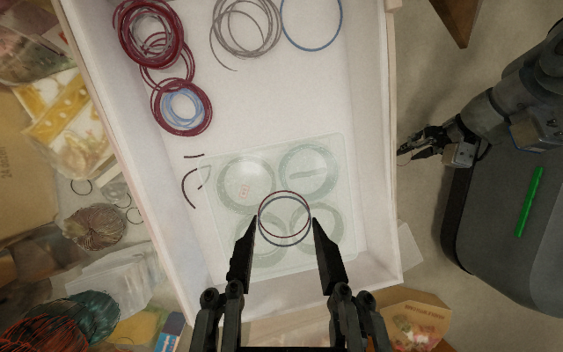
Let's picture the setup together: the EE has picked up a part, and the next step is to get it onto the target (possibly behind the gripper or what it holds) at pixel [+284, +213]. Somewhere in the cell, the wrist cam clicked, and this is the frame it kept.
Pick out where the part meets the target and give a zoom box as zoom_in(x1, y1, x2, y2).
zoom_in(40, 12, 380, 352)
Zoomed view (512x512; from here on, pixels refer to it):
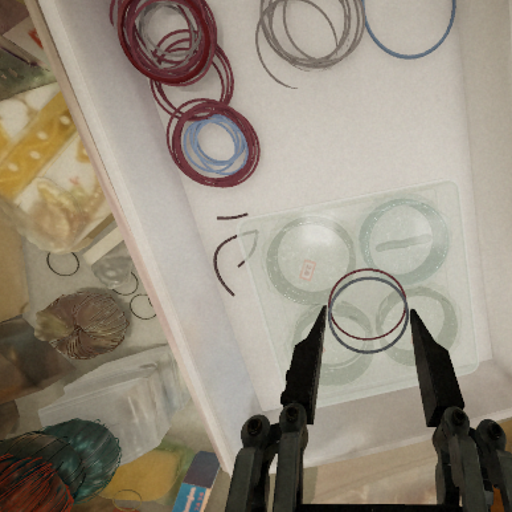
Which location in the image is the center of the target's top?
(368, 303)
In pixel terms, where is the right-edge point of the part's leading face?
(407, 307)
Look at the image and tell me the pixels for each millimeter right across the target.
1.5
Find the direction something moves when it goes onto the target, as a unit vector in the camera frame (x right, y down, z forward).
[-0.07, -0.20, 0.98]
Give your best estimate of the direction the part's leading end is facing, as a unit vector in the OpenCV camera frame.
[-0.05, -0.15, 0.99]
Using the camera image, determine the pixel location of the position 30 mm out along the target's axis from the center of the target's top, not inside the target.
(373, 325)
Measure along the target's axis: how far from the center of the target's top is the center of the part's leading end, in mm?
18.5 mm
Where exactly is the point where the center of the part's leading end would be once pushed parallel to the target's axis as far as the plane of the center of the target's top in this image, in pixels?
(366, 303)
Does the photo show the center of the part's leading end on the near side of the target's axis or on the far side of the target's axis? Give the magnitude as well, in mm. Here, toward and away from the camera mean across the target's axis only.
Near side, 0.8 mm
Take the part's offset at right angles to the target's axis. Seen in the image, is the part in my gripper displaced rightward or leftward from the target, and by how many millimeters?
Leftward, 1.5 mm
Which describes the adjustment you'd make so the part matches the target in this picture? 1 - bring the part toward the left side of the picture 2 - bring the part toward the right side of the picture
2
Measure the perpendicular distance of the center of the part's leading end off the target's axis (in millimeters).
1.7 mm
